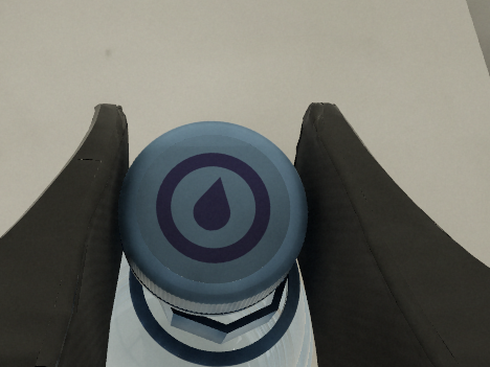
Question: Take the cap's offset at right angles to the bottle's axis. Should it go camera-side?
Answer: Yes.

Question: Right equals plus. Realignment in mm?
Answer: 3.8 mm

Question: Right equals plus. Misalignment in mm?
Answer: -3.8 mm

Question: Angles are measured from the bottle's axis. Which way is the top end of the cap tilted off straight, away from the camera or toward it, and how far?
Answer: Toward the camera, 6 degrees

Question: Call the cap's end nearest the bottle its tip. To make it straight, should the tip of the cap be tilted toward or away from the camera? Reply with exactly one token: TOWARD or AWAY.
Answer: TOWARD
